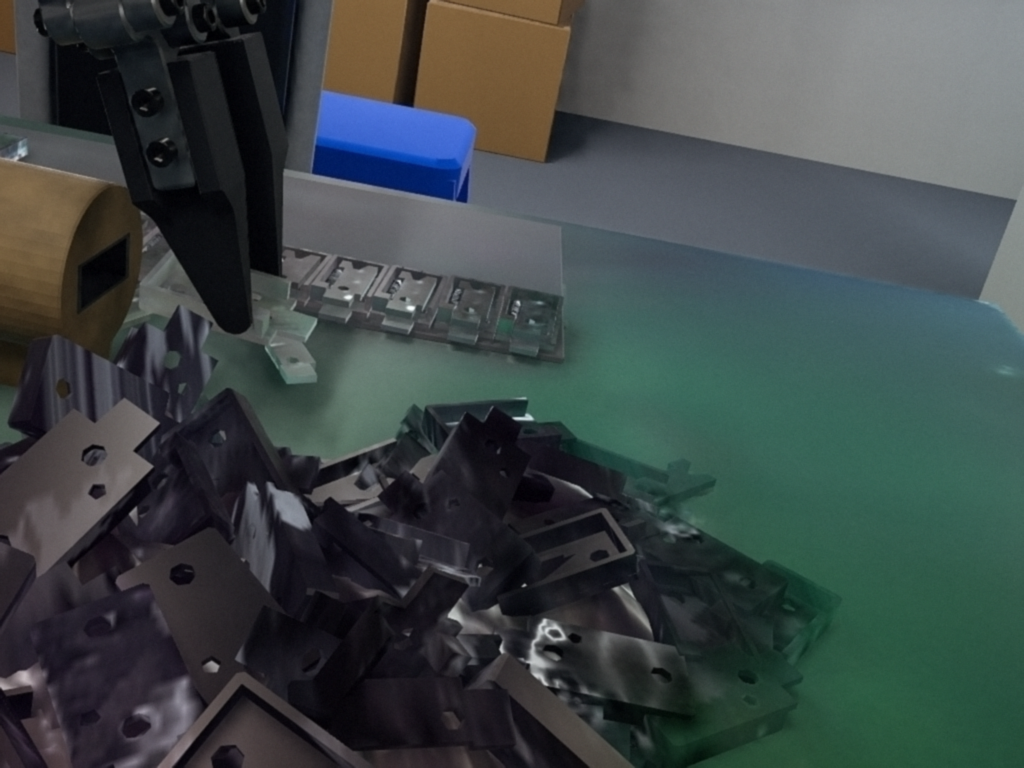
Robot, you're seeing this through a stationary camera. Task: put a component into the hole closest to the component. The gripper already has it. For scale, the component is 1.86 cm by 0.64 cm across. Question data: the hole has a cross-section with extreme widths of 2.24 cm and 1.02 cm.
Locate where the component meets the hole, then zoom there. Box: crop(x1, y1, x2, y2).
crop(0, 90, 430, 520)
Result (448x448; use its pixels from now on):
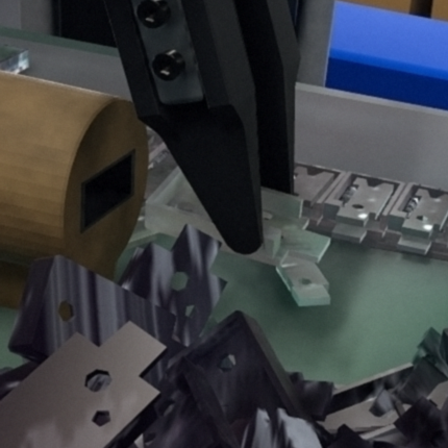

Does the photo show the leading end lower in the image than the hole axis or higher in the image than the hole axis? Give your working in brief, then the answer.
Leading end at [161, 194], hole at [108, 189]
Gap along the axis ≈ 13.6 mm
Pushed straight in, it lands at [103, 181]
Its miss has a component of 7.0 px up in the image
Scale that way ≈ 4.48 px/mm
Offset = 7.0 / 4.48 = 1.6 mm
Answer: Higher

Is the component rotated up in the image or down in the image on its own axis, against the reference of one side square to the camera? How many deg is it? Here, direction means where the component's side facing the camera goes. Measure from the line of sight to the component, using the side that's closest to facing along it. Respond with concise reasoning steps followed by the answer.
Across its leading end, its midline runs from [161, 206] to [162, 182]
Square to the camera, that would run from [157, 208] to [165, 180]
So it's rolled about 36° down in the image
Answer: 36° down

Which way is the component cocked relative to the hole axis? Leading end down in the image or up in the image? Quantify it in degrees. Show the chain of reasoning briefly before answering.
Leading end at [161, 194]
30 mm back along its center line: [291, 231]
If it were straight, that would be at [292, 224]
The difference has a component of 7.8 px down in the image
At about 4.54 px/mm, that's 7.8 / 4.54 = 1.7 mm
Its tail end leans asin(1.7 / 30) = 3° that way, so its leading end points up in the image
Answer: 3° up

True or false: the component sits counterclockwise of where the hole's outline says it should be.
True.

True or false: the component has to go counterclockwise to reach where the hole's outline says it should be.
False.

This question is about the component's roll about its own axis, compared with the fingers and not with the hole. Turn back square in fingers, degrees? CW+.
+10°

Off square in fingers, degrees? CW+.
-10°

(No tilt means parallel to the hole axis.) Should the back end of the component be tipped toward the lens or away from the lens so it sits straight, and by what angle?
Toward the lens, 2°

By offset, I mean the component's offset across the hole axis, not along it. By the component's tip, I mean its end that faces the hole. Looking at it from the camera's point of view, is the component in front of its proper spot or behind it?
front

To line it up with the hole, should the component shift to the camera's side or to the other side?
the other side

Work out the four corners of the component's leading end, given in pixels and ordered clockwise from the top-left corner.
[180, 162], [179, 186], [142, 227], [143, 203]

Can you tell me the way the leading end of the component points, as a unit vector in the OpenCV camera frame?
[-0.96, -0.28, 0.02]

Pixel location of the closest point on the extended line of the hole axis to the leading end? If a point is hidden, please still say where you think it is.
[166, 202]

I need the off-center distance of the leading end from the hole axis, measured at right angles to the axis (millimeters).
4.2
